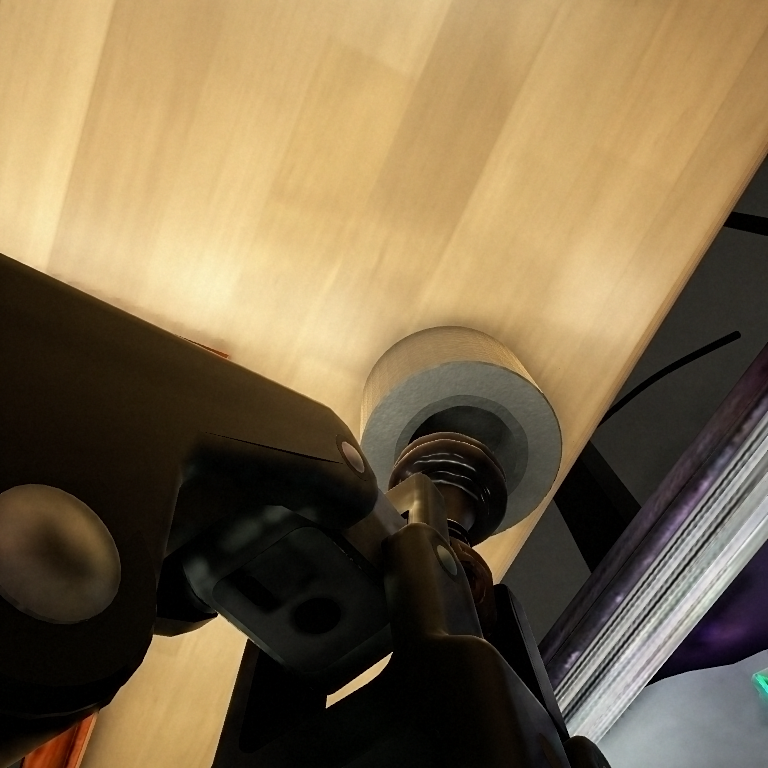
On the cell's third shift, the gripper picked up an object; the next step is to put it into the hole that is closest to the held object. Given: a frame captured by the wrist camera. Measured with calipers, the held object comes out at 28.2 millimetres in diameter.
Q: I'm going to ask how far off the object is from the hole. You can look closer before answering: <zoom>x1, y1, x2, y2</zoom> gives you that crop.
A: <zoom>290, 290, 570, 570</zoom>
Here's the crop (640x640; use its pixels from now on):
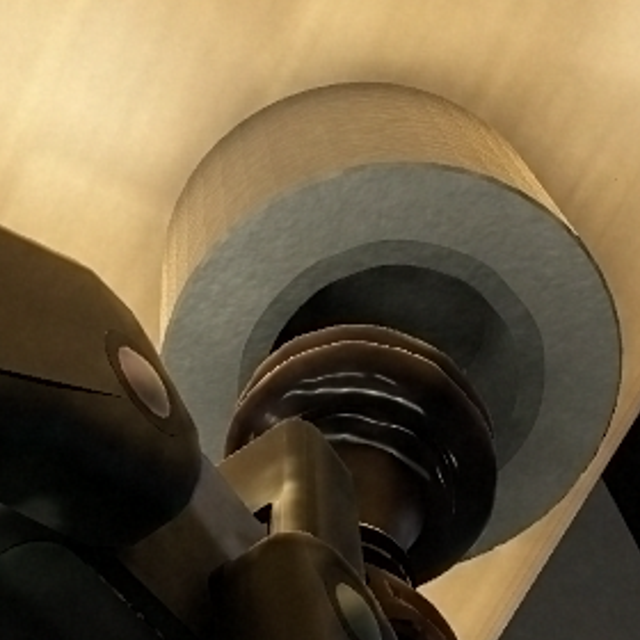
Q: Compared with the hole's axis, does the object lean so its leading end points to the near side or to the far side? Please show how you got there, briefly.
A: Leading end at x=362, y=440
10 mm back along its center line: x=357, y=486
If it were straight, that would be at x=374, y=490
The difference has a component of 7.3 px to the near side
At about 8.53 px/mm, that's 7.3 / 8.53 = 0.9 mm
Its tail end leans asin(0.9 / 10) = 5° that way, so its leading end points to the far side
So: far side
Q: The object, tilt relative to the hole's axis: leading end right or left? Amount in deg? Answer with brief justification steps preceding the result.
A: Leading end at x=362, y=440
10 mm back along its center line: x=357, y=486
If it were straight, that would be at x=374, y=490
The difference has a component of 16.0 px left
At about 9.92 px/mm, that's 16.0 / 9.92 = 1.6 mm
Its tail end leans asin(1.6 / 10) = 9° that way, so its leading end points right
So: 9 degrees right
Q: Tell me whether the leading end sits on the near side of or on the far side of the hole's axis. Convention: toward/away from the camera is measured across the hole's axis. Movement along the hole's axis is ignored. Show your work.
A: Leading end at x=362, y=440, hole at x=391, y=383
Gap along the axis ≈ 15.7 mm
Pushed straight in, it lands at x=345, y=373
Its miss has a component of 21.9 px to the near side
Scale that way ≈ 7.48 px/mm
Offset = 21.9 / 7.48 = 2.9 mm
So: near side
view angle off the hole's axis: 29 degrees
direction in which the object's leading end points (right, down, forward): [0.15, -0.31, 0.94]
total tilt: 10 degrees
